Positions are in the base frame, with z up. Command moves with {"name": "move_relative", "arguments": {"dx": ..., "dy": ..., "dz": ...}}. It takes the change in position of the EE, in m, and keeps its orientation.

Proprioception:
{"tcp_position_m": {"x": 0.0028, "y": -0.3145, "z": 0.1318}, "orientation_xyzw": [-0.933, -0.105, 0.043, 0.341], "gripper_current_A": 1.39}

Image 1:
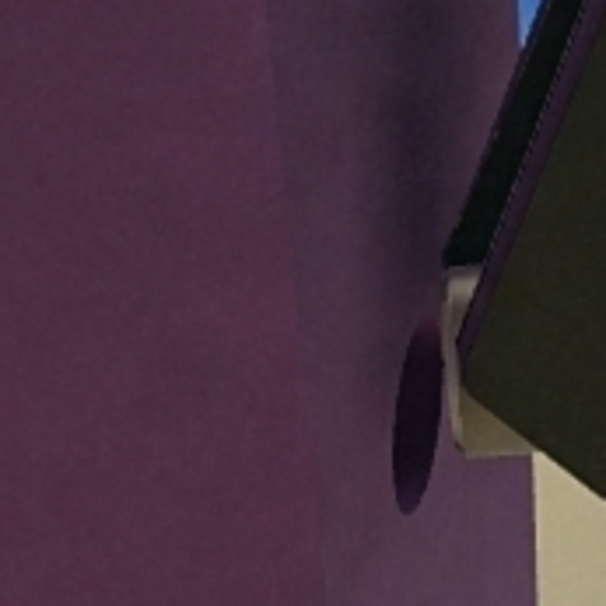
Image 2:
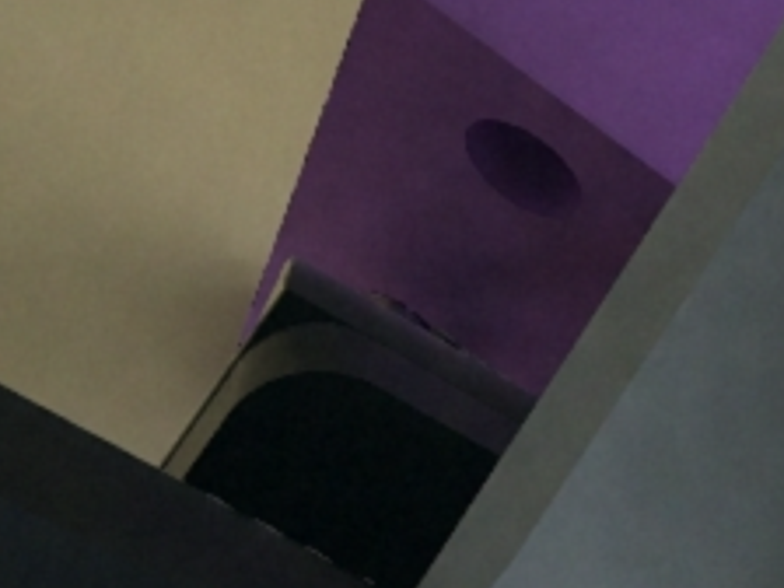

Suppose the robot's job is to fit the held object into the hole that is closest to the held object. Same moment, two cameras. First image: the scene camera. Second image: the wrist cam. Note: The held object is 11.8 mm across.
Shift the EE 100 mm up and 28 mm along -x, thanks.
{"name": "move_relative", "arguments": {"dx": -0.0280, "dy": 0.0000, "dz": 0.1000}}
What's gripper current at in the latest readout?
1.39 A
